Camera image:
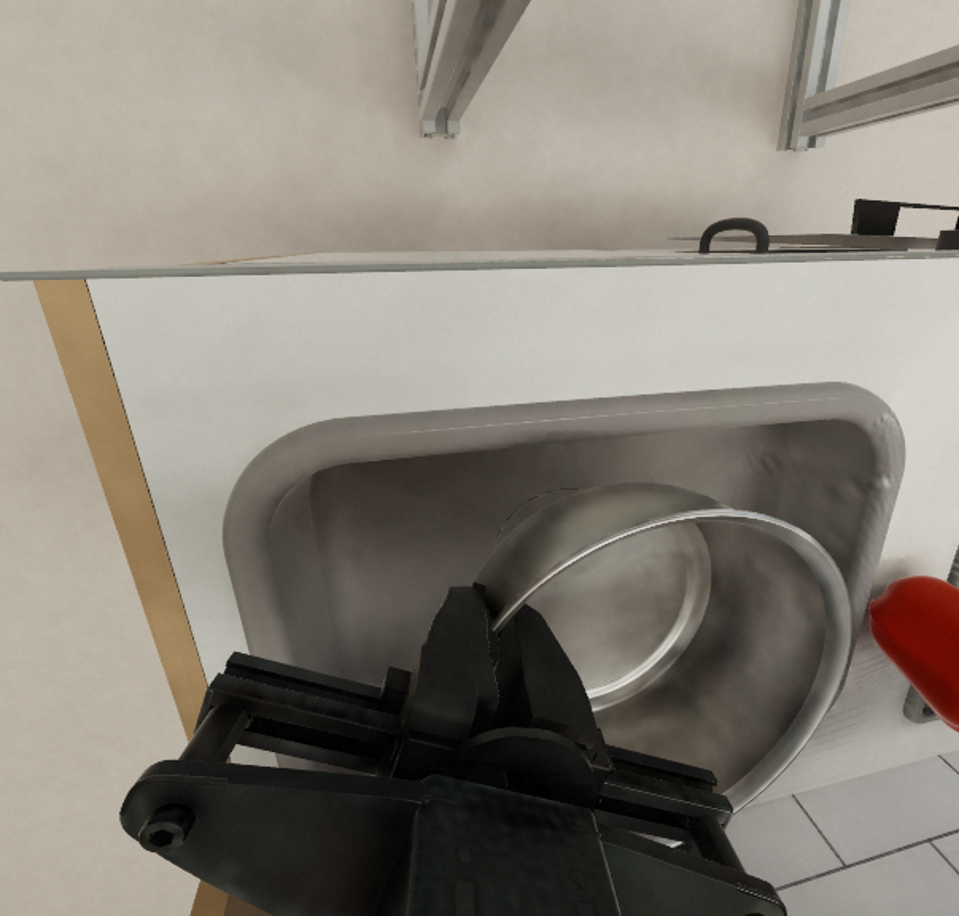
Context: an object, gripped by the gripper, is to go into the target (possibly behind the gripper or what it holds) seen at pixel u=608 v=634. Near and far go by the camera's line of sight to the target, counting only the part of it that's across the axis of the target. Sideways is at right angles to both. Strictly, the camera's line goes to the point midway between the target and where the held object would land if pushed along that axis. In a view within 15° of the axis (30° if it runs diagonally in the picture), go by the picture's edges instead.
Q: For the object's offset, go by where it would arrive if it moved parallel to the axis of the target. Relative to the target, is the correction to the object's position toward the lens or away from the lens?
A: Away from the lens

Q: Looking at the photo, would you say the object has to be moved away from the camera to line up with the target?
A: Yes

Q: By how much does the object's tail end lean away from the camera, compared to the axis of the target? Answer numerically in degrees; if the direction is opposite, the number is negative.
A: -1

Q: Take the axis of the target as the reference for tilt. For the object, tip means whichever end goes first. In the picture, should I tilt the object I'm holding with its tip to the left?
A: No

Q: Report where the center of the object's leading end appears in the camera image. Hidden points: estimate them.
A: x=592, y=601

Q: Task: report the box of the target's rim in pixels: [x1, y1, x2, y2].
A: [236, 406, 908, 850]

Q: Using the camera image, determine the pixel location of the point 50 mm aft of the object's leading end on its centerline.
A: x=668, y=707

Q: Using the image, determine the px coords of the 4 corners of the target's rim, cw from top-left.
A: x=236, y=468, x=908, y=406, x=820, y=729, x=324, y=850

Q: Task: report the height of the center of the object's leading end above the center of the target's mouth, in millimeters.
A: 6 mm

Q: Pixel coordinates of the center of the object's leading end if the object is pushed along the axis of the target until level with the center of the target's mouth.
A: x=585, y=591

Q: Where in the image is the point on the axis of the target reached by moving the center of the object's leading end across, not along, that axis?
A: x=614, y=646
